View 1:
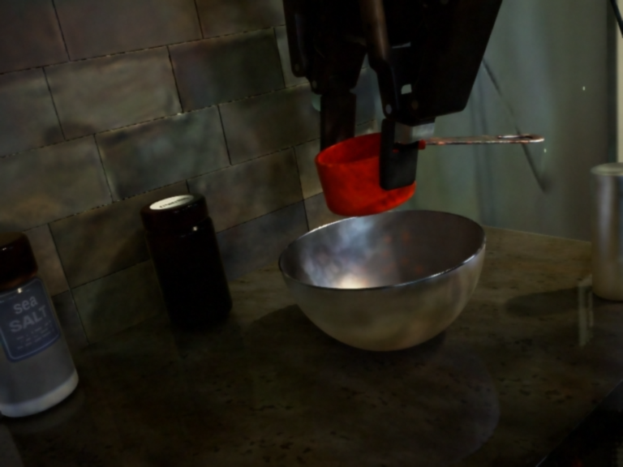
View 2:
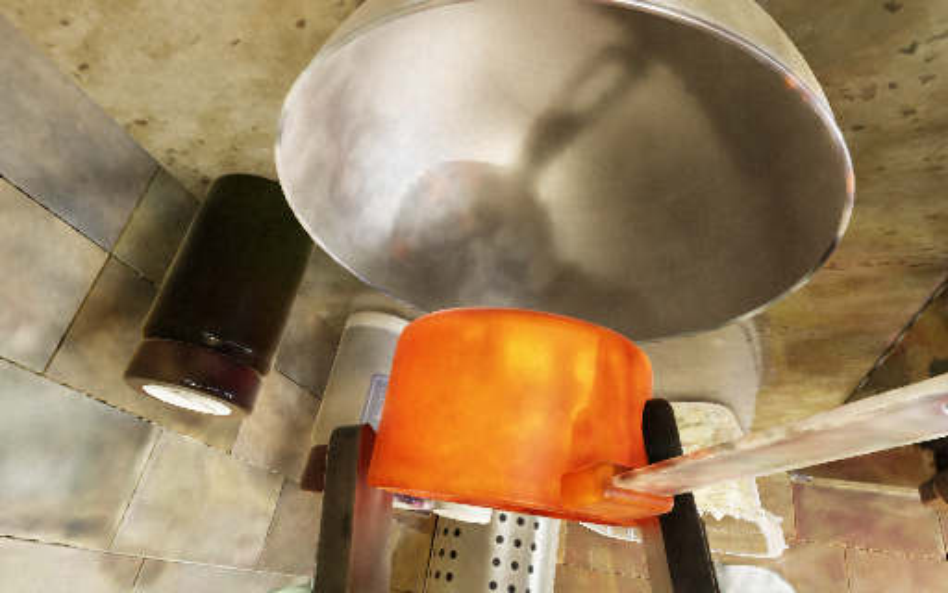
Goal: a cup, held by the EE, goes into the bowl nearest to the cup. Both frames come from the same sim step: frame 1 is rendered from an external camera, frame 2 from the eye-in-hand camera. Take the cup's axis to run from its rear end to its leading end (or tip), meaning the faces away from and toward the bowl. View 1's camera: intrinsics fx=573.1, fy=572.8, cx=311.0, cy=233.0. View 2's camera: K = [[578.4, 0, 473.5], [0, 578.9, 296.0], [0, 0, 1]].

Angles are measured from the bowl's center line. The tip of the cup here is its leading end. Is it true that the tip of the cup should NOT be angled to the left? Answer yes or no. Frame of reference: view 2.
yes

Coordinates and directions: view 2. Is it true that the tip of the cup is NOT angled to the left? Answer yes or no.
no

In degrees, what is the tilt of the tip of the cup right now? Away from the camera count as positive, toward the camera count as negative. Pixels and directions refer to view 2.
-6°

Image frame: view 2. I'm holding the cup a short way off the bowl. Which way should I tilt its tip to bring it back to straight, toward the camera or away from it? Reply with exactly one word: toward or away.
away

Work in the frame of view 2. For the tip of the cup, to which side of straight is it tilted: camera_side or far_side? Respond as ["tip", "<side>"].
["tip", "camera_side"]
